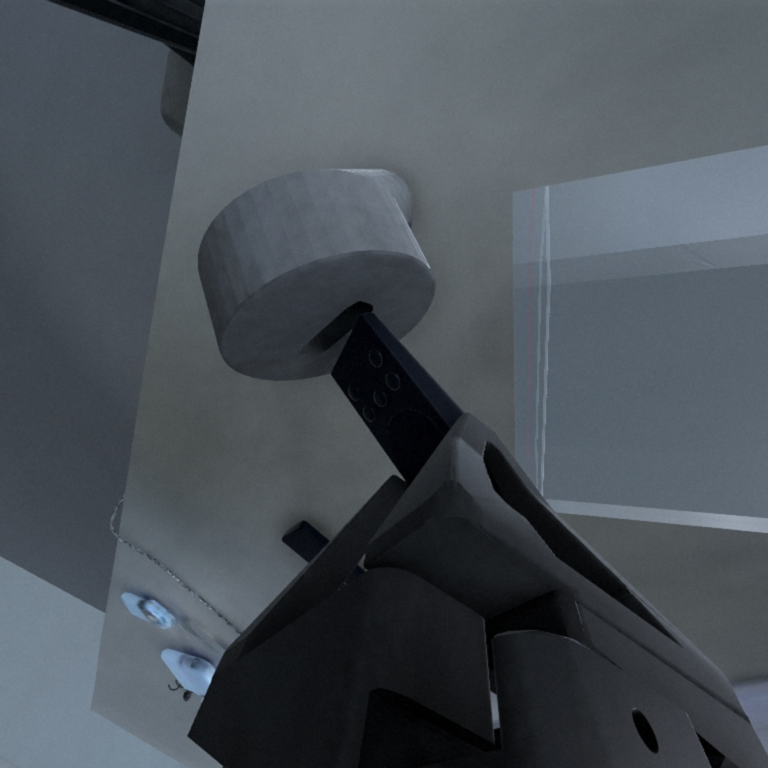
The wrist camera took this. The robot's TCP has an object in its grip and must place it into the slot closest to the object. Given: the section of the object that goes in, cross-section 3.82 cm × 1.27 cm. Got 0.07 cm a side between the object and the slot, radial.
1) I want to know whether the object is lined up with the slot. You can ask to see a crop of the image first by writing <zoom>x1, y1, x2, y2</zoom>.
<zoom>170, 250, 480, 560</zoom>
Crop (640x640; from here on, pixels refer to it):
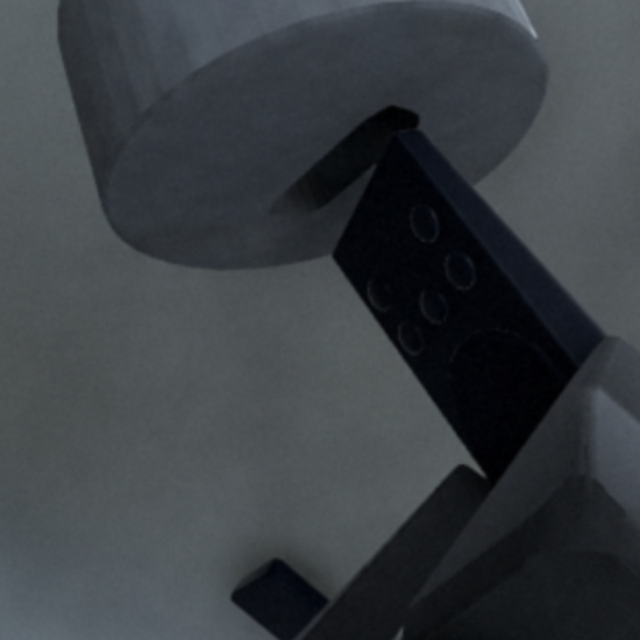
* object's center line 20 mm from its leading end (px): [432, 268]
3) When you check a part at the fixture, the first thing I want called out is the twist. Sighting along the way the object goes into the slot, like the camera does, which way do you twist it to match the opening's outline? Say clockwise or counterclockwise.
clockwise
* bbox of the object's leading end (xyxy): [329, 125, 419, 254]
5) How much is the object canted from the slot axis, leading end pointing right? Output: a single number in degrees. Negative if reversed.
-14
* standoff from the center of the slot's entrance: 8.0 mm
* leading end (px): [374, 193]
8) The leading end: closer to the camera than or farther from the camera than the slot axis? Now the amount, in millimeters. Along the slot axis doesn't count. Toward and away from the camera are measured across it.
0.0 mm
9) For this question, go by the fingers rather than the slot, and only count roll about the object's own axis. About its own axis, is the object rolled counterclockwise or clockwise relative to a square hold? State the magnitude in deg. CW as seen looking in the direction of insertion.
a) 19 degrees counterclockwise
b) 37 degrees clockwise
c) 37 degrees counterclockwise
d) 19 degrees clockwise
a
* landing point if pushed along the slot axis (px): [361, 159]
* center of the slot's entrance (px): [342, 166]
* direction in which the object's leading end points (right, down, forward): [-0.58, -0.76, 0.28]
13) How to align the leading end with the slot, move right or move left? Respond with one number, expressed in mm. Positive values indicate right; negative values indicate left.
-4.0
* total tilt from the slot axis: 14 degrees
